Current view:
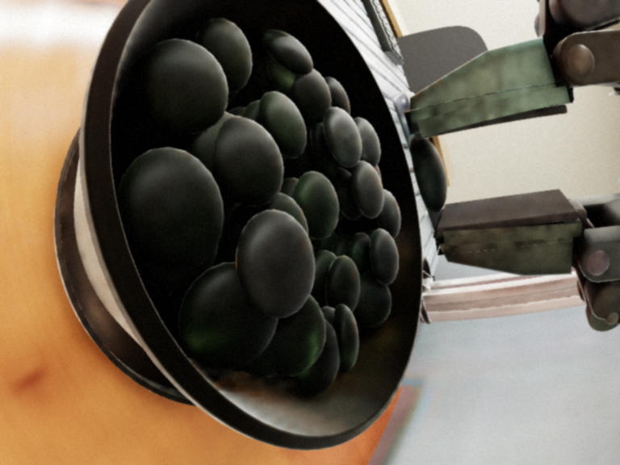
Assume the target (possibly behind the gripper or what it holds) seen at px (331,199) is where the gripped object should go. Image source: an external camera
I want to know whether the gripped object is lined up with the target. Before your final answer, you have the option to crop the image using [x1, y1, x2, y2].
[270, 120, 450, 300]
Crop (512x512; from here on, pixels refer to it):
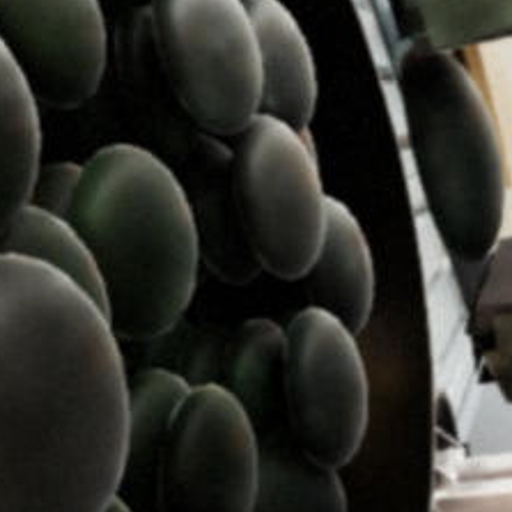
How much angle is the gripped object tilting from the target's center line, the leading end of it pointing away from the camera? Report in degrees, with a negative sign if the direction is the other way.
0
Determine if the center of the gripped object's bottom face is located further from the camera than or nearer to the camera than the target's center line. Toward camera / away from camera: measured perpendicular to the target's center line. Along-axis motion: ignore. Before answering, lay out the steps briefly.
Leading end at (430, 157), target at (174, 224)
Gap along the axis ≈ 27.2 mm
Pushed straight on, it lands at (179, 216)
Its miss has a component of 6.6 px further from the camera
Scale that way ≈ 4.31 px/mm
Offset = 6.6 / 4.31 = 1.5 mm
=> further
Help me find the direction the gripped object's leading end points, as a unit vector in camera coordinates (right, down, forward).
[-0.83, 0.17, 0.54]
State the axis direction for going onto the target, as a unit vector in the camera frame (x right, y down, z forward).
[-0.83, 0.16, 0.54]
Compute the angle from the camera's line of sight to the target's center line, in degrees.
63°
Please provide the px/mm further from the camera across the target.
4.4
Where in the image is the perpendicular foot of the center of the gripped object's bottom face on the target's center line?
(429, 164)
